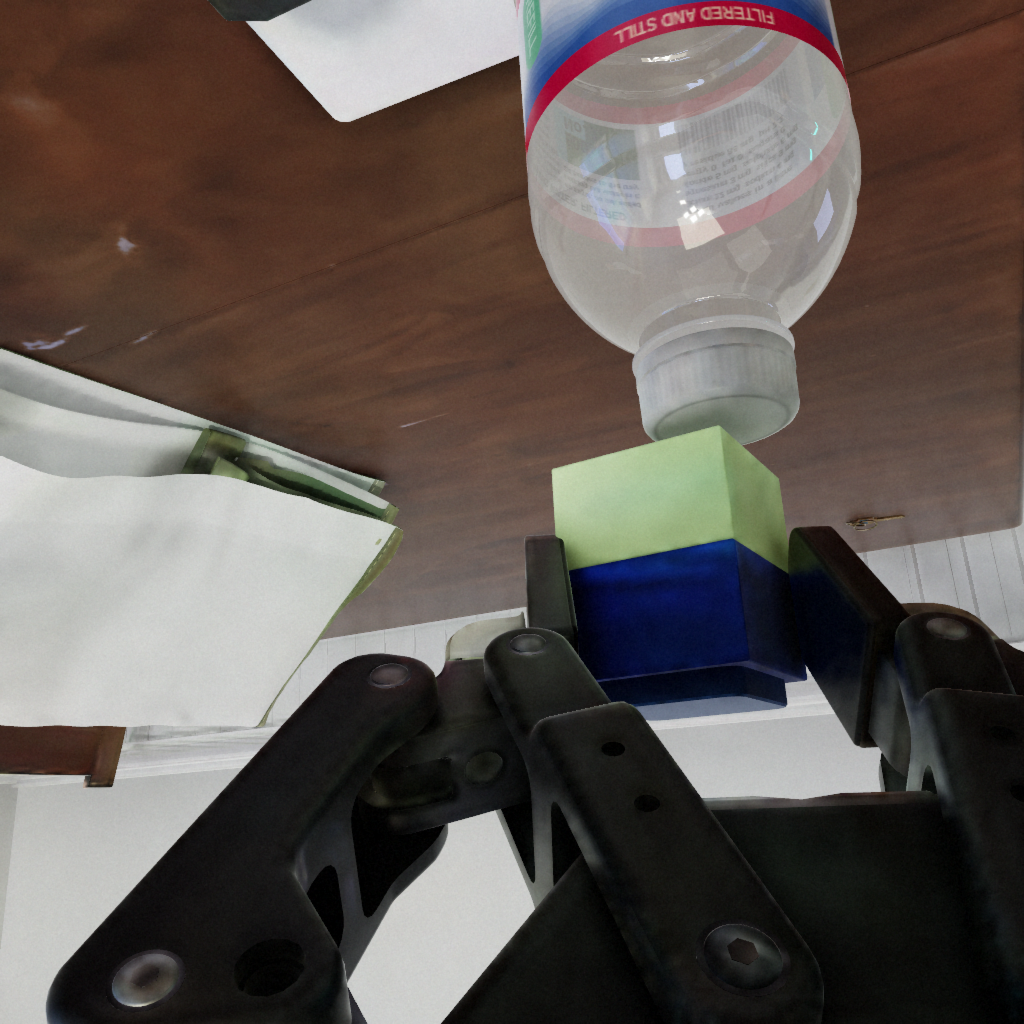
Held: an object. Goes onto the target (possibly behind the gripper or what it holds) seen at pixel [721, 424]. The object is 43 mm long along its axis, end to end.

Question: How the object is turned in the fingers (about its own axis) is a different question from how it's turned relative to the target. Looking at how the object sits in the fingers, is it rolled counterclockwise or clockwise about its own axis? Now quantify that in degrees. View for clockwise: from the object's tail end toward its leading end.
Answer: counterclockwise, 32°

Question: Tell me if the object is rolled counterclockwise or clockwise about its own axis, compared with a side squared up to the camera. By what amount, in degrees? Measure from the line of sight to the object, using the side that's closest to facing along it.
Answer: counterclockwise, 21°

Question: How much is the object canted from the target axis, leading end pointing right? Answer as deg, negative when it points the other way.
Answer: 1

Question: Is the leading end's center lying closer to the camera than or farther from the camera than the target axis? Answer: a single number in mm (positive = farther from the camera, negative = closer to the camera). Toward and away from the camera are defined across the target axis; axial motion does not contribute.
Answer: 5.2

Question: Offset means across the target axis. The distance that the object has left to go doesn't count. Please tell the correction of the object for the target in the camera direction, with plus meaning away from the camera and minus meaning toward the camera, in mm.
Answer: -5.2 mm

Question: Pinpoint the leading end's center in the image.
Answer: (668, 473)

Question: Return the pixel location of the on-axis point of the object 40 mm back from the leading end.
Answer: (690, 691)

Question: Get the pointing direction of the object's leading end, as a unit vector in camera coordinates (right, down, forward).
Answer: [-0.04, -0.95, 0.32]

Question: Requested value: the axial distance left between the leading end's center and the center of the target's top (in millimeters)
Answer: 6.0 mm

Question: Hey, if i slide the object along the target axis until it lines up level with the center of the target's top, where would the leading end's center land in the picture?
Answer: (664, 443)
